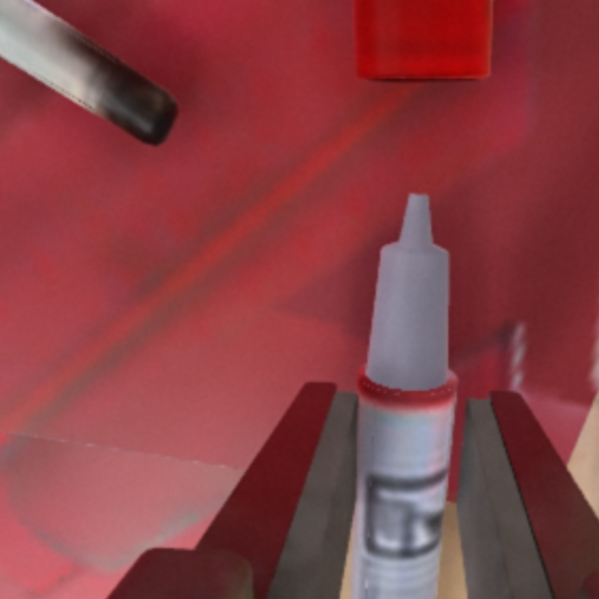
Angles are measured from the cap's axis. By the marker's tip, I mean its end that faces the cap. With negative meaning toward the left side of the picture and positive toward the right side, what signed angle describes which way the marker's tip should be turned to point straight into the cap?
-4°

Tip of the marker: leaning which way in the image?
Right
